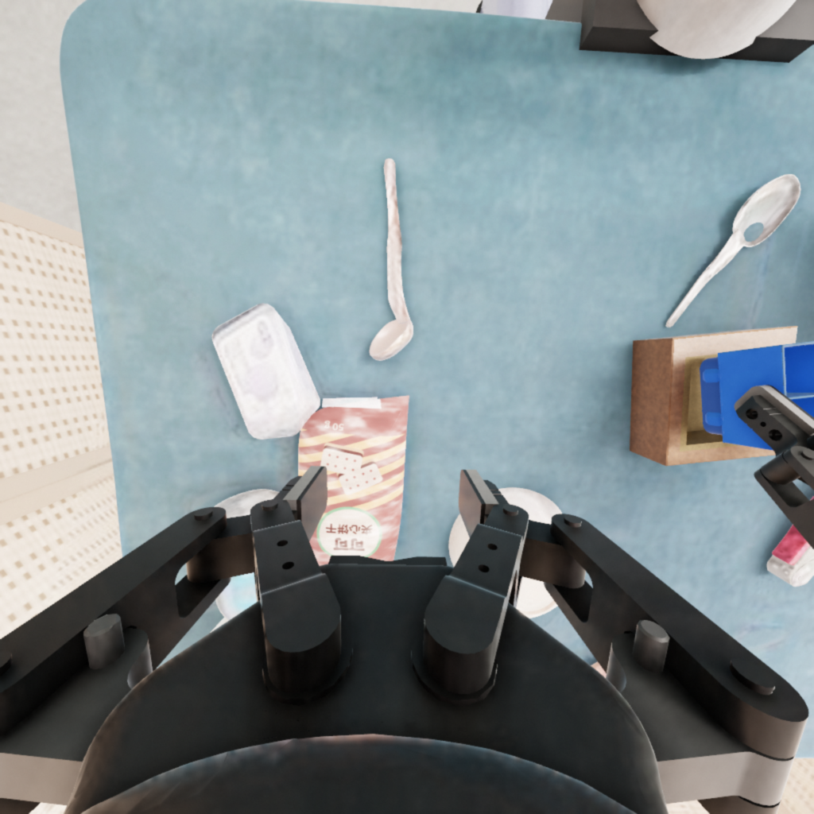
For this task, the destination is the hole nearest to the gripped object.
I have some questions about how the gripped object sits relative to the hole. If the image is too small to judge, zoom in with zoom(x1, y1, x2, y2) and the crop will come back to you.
zoom(560, 270, 800, 510)
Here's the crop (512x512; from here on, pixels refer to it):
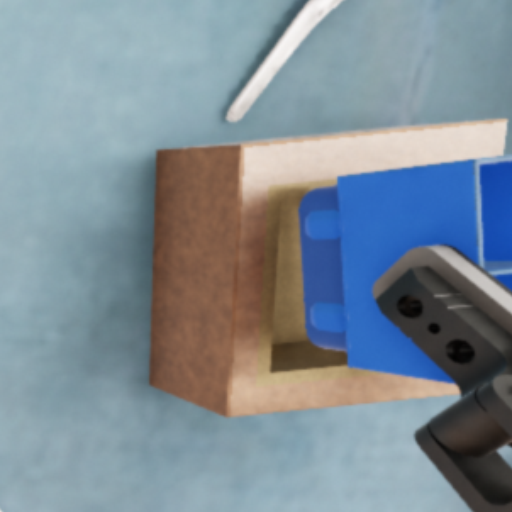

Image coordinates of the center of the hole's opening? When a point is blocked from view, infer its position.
(363, 278)

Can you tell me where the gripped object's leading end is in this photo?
(383, 262)

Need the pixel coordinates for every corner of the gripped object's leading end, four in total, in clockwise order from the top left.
(296, 190), (461, 172), (468, 333), (306, 350)

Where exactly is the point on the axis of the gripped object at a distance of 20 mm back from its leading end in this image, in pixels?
(449, 262)

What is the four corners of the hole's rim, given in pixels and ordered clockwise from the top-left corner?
(281, 198), (461, 180), (442, 355), (269, 372)

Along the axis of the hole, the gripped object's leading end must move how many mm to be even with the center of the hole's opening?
13 mm

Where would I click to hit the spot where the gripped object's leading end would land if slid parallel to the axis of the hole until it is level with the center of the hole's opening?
(345, 257)

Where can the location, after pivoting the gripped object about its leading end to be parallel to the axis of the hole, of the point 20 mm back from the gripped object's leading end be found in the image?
(450, 269)

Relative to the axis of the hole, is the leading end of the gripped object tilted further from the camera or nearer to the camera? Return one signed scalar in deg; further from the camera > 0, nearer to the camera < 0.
2.7

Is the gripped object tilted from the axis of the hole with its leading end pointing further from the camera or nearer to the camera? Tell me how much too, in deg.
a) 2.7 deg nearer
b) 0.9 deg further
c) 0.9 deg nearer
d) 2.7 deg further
d

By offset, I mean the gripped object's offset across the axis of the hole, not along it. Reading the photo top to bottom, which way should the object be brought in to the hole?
Toward the bottom

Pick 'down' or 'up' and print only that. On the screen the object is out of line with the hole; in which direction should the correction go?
down

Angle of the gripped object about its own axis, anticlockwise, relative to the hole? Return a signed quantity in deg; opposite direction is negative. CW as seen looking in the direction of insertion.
0.6

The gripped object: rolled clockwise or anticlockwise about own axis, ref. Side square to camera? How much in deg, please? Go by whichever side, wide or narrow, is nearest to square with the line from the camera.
6.4 deg anticlockwise

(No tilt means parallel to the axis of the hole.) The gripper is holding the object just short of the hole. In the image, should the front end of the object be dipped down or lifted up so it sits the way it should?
up

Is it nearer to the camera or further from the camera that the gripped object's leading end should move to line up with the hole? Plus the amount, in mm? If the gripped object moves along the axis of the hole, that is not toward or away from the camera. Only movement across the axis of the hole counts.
10 mm further

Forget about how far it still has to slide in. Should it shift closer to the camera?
No
